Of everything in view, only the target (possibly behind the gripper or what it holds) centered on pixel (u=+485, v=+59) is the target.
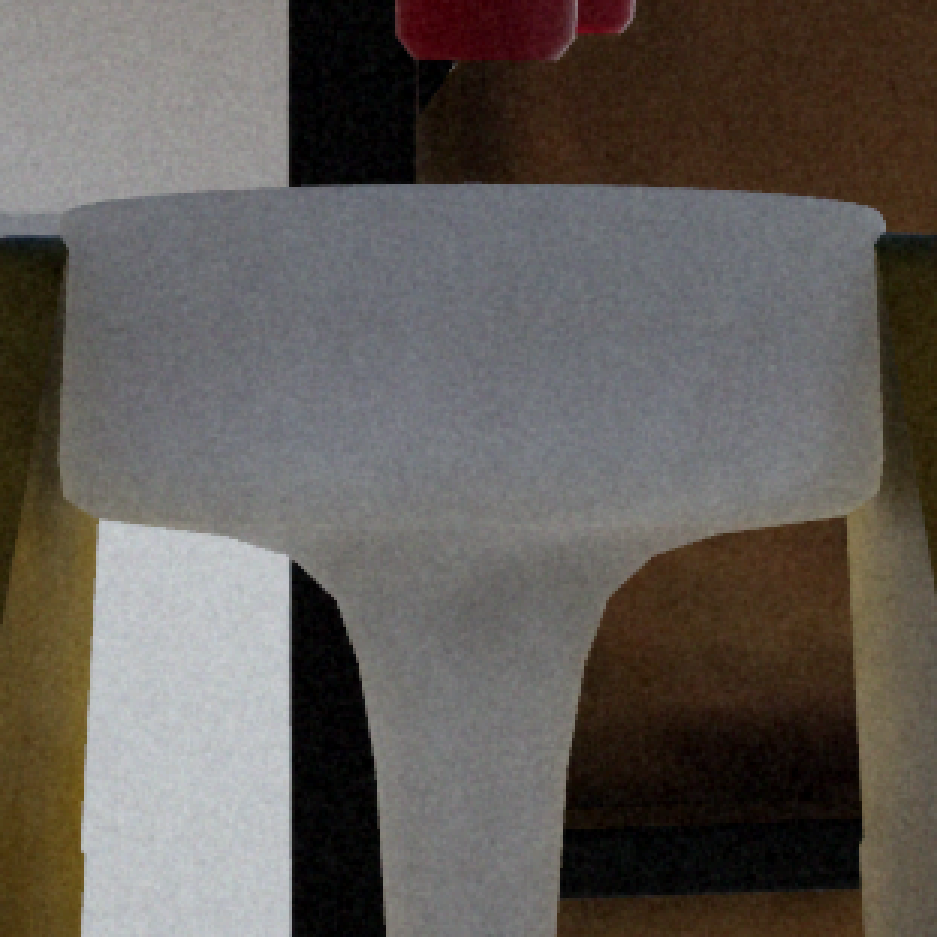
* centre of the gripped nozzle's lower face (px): (473, 217)
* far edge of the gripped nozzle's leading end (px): (474, 245)
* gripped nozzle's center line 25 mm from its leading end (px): (471, 878)
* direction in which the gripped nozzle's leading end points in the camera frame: [0.00, -0.99, 0.17]
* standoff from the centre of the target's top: 6 mm
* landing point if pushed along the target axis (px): (475, 60)
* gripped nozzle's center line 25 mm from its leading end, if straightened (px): (463, 860)

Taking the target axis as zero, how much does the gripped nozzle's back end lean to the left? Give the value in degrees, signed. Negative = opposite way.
-0.7

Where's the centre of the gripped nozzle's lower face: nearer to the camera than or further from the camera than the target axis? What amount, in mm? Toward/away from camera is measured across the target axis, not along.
Hard to tell from this view: somewhere between 11 mm nearer and 8 mm further. I'd look again from closer, or from another side.

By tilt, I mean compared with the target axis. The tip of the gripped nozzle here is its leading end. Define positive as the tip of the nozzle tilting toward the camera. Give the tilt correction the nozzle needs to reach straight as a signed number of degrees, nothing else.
8.5
